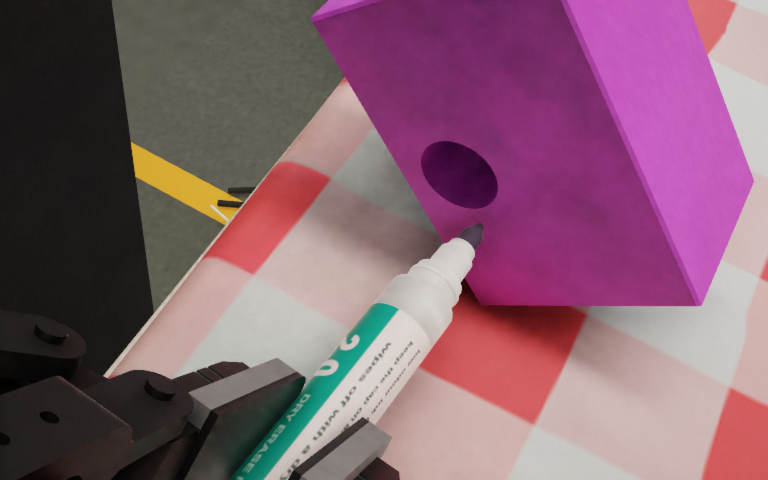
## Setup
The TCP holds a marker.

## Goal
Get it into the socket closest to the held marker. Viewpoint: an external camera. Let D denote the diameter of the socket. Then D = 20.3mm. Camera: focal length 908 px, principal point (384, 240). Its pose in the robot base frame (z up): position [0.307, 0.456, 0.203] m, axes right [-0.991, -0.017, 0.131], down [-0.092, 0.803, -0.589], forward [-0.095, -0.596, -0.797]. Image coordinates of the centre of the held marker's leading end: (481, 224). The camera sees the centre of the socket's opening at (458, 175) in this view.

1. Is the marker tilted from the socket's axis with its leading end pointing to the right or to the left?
Right

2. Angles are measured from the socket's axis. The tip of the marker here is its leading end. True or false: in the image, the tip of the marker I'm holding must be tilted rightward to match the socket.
False

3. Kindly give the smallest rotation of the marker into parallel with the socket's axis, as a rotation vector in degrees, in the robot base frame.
[2, -1, 4]

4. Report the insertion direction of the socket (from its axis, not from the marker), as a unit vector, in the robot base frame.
[-0.48, -0.88, 0.00]

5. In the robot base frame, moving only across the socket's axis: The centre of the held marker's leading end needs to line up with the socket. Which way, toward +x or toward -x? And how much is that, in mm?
+x, 8.4 mm

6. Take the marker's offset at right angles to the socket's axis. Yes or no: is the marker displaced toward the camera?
No

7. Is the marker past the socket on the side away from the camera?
Yes

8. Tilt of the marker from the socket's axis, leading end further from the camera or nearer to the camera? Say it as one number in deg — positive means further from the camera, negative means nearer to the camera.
-3

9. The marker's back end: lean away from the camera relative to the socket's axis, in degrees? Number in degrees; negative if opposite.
3

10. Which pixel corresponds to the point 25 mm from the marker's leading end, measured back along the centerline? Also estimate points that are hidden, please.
(425, 295)

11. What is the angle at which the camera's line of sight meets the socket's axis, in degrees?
49°

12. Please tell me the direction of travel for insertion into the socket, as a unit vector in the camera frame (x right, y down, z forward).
[0.49, -0.66, 0.57]

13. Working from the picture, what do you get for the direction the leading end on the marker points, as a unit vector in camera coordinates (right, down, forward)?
[0.56, -0.65, 0.52]

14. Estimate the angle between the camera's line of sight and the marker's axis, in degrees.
54°

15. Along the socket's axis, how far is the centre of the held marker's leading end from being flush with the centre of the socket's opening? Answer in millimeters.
3.1 mm

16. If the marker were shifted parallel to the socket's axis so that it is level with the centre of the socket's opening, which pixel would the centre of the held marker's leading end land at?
(486, 216)

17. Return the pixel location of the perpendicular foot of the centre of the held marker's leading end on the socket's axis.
(452, 183)

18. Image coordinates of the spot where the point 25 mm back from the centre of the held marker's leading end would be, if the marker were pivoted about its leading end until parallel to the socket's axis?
(432, 297)

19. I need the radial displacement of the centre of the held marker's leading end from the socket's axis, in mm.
12.8 mm
